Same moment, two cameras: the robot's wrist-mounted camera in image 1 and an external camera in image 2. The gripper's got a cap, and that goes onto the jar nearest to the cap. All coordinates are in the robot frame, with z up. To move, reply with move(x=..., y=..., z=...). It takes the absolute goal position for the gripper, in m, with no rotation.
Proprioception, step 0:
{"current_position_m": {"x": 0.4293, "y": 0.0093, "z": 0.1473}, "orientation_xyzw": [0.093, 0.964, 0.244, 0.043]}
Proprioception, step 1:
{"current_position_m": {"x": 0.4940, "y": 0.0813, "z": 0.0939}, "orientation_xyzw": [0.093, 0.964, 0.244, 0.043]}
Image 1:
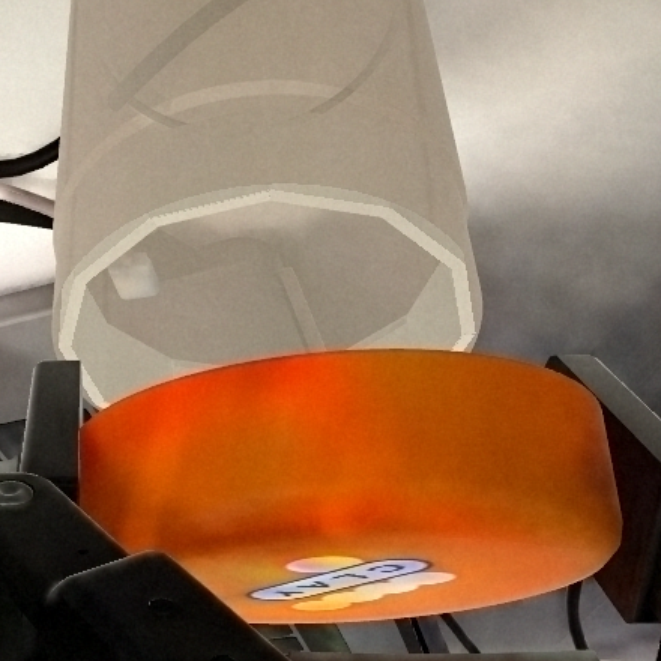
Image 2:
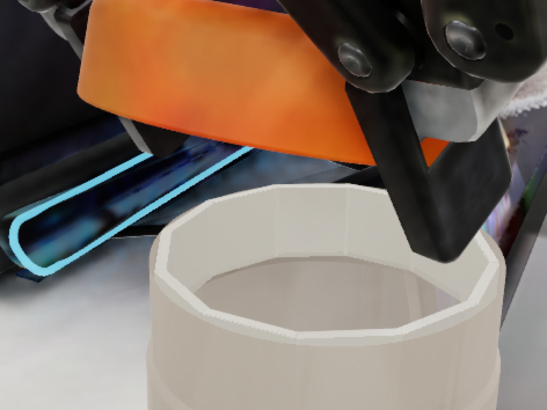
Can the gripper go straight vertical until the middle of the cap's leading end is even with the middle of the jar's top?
move(x=0.4940, y=0.0813, z=0.0698)
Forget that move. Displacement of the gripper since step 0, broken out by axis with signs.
{"x": 0.0647, "y": 0.0720, "z": -0.0534}
